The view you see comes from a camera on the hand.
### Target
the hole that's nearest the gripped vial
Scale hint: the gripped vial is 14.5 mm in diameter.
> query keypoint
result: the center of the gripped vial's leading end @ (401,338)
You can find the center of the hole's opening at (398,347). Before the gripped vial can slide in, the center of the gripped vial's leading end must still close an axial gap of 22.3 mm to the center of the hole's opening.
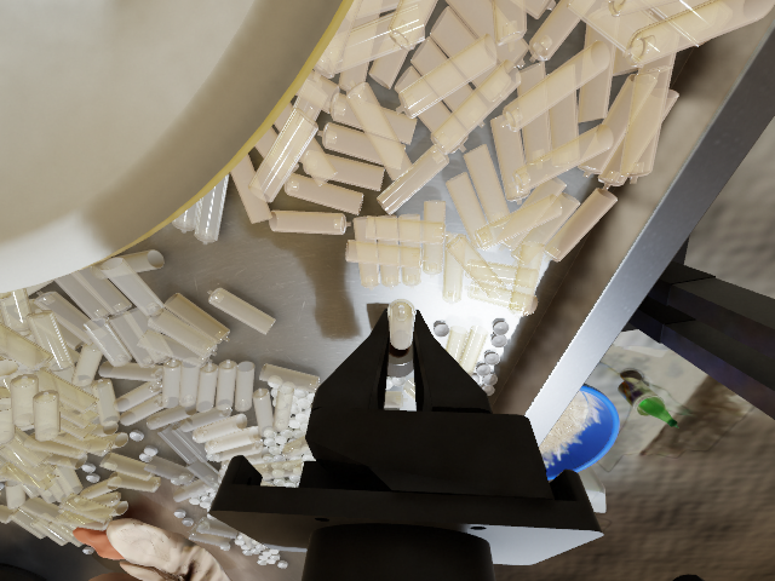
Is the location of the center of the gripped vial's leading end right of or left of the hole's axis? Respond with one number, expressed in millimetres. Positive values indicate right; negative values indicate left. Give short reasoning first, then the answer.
Leading end at (401,338), hole at (398,347)
Gap along the axis ≈ 22.3 mm
Pushed straight in, it lands at (400,355)
Its miss has a component of 2.6 px right
Scale that way ≈ 1.38 px/mm
Offset = 2.6 / 1.38 = 1.9 mm
Final answer: 1.9
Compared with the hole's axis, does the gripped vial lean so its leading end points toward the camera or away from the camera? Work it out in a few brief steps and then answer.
If it were straight, the gripped vial would be seen about 32° from end-on
It's seen about 17° from end-on
Its rear end leans 32 - 17 = 15° toward the camera, so its leading end points away from the camera
Final answer: Away
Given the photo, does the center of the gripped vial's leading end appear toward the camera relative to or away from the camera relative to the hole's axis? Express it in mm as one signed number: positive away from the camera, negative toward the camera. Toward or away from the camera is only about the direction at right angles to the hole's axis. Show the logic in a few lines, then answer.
Leading end at (401,338), hole at (398,347)
Gap along the axis ≈ 22.3 mm
Pushed straight in, it lands at (400,355)
Its miss has a component of 8.2 px toward the camera
Scale that way ≈ 1.23 px/mm
Offset = 8.2 / 1.23 = 6.7 mm
Final answer: -6.7
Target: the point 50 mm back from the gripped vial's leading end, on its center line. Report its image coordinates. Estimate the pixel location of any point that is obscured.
(401,310)
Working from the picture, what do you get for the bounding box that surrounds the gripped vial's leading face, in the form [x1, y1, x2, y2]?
[390, 328, 412, 349]
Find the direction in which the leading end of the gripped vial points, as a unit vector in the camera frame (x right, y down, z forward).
[0.04, 0.44, 0.90]
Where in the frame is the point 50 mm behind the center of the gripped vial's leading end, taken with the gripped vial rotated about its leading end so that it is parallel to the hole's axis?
(403,287)
